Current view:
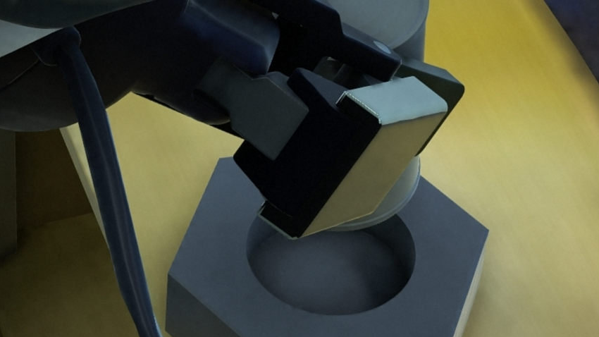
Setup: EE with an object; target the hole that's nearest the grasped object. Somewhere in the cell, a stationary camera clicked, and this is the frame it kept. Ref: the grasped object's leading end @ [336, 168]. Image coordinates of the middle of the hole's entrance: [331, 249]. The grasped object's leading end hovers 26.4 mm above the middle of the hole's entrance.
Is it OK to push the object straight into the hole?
Not yet. Swing the object's top 4° right, pivoting on its bottom. Shift the object 1.0 mm right and 4.6 mm towards the camera. Then slide it straight in.
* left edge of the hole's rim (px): [246, 239]
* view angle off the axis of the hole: 42°
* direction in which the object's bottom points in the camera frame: [-0.02, 0.66, 0.75]
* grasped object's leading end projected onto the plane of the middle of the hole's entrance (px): [328, 236]
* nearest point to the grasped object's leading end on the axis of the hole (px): [339, 181]
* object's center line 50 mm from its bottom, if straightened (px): [353, 27]
